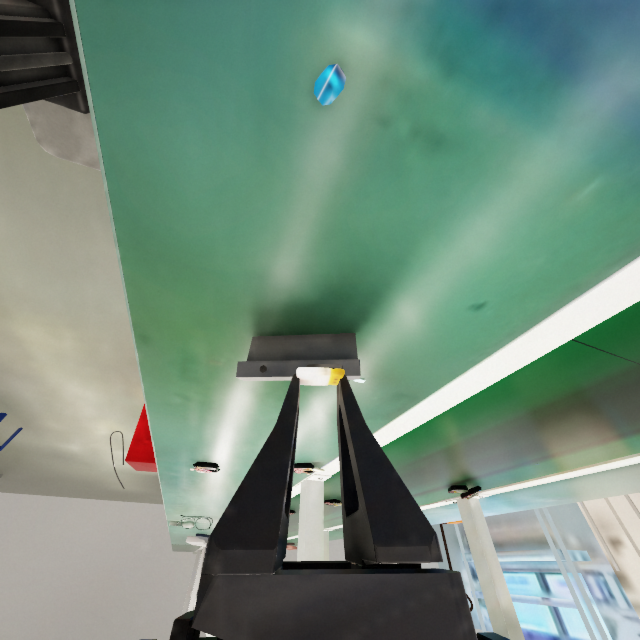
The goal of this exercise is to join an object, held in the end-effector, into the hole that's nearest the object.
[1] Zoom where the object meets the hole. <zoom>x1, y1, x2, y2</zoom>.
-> <zoom>270, 350, 370, 450</zoom>
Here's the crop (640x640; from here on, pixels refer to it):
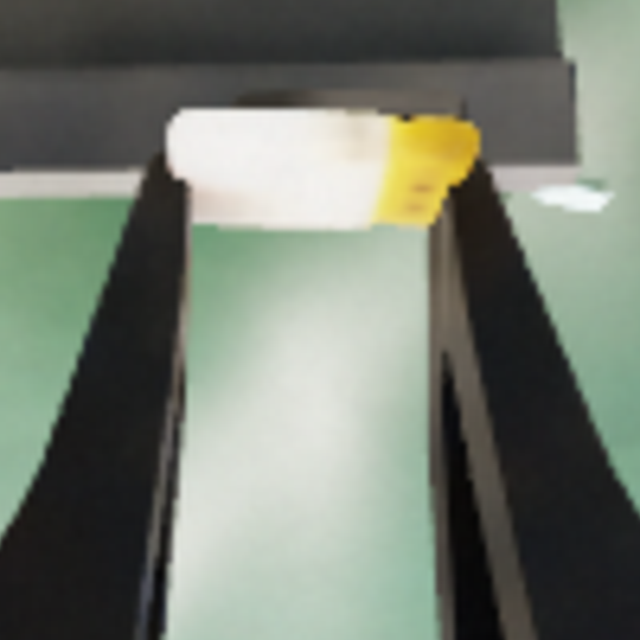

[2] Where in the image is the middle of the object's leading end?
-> (311, 211)

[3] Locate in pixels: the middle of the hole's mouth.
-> (348, 115)

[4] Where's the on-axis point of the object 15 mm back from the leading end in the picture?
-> (320, 157)

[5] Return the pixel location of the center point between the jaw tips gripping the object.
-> (314, 182)

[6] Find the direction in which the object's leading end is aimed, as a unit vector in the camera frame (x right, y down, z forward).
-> [-0.05, 0.49, 0.87]

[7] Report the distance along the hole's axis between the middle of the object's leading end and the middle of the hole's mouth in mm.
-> Unclear from nearly end-on: roughly 18 to 37 mm. A look from the side would settle it.

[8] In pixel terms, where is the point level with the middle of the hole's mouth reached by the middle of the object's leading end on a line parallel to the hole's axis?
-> (336, 252)

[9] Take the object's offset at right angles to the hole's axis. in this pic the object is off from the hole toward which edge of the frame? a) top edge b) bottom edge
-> b

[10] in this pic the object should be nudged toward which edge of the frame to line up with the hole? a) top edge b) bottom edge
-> a

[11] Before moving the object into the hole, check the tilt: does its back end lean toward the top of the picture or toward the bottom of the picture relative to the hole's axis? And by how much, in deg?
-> 9° up

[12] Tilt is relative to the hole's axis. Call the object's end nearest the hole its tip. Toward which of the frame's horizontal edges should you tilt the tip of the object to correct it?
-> Toward the top edge

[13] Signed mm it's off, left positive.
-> 1 mm

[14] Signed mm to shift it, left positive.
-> -1 mm
